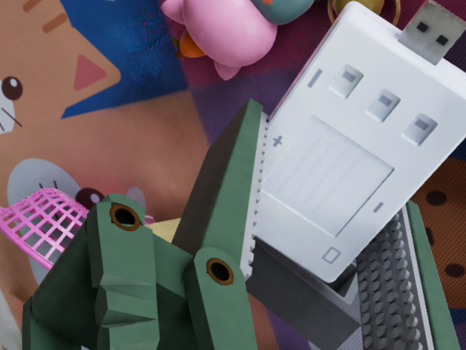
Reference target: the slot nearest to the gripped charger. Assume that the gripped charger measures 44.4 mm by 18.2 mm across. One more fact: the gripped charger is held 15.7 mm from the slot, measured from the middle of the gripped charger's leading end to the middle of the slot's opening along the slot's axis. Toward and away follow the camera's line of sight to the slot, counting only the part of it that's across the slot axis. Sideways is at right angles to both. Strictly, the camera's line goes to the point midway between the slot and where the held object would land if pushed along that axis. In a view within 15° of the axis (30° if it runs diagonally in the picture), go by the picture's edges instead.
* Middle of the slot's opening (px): x=300, y=243
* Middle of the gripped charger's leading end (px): x=276, y=231
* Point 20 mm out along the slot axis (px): x=329, y=206
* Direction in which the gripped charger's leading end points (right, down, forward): [-0.47, 0.72, 0.51]
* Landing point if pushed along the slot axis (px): x=253, y=261
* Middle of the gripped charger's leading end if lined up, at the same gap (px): x=322, y=215

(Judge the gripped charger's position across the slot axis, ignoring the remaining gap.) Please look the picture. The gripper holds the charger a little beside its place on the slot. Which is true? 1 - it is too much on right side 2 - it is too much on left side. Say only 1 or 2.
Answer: 2

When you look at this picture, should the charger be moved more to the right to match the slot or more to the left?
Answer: right

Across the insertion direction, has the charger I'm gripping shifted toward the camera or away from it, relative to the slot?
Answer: It has shifted toward the camera.

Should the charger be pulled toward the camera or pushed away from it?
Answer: pushed

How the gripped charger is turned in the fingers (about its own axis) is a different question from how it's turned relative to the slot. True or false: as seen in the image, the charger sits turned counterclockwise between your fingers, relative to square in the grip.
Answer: False

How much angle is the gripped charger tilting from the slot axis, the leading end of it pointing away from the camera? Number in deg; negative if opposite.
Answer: -2

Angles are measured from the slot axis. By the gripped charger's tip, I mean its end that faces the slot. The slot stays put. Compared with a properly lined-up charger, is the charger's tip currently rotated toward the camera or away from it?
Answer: The tip is rotated 2° toward the camera.

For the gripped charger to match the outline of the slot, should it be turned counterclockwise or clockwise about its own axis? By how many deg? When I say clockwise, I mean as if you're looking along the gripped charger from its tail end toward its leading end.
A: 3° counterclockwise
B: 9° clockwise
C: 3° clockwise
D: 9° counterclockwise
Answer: B

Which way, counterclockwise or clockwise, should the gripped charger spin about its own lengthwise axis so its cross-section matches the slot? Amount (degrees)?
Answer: 9° clockwise

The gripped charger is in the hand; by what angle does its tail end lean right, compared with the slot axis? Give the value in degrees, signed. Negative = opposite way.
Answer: 1
